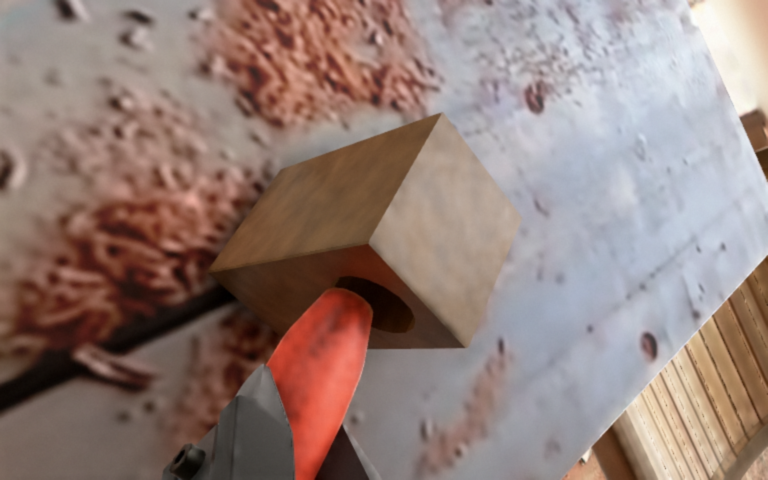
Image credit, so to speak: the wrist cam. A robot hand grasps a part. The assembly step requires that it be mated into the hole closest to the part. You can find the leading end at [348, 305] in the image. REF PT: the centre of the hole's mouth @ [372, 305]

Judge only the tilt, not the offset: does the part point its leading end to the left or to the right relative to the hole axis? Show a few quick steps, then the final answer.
Leading end at [348, 305]
20 mm back along its center line: [314, 370]
If it were straight, that would be at [311, 371]
The difference has a component of 3.1 px to the right
At about 4.18 px/mm, that's 3.1 / 4.18 = 0.7 mm
Its rear end leans asin(0.7 / 20) = 2° that way, so its leading end points to the left
Answer: Left
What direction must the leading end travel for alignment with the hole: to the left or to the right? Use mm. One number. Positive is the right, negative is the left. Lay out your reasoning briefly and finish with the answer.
Leading end at [348, 305], hole at [372, 305]
Gap along the axis ≈ 4.1 mm
Pushed straight in, it lands at [354, 292]
Its miss has a component of 21.6 px to the left
Scale that way ≈ 3.84 px/mm
Offset = 21.6 / 3.84 = 5.6 mm
Answer: 5.6
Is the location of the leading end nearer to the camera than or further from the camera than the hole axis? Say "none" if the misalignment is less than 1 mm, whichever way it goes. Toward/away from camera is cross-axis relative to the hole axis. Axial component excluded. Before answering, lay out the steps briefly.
Leading end at [348, 305], hole at [372, 305]
Gap along the axis ≈ 4.1 mm
Pushed straight in, it lands at [354, 292]
Its miss has a component of 3.1 px nearer to the camera
Scale that way ≈ 1.72 px/mm
Offset = 3.1 / 1.72 = 1.8 mm
Answer: Nearer
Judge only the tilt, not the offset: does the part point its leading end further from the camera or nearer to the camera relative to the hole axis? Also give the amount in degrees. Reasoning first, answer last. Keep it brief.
If it were straight, the part would be seen about 65° from end-on
It's seen about 60° from end-on
Its rear end leans 65 - 60 = 5° nearer to the camera, so its leading end points further from the camera
Answer: Further, 5°
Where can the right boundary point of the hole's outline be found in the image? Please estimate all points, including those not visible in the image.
[413, 328]
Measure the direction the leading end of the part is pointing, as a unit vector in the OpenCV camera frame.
[0.36, -0.72, 0.59]
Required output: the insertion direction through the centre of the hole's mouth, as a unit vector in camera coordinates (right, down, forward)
[0.41, -0.74, 0.53]
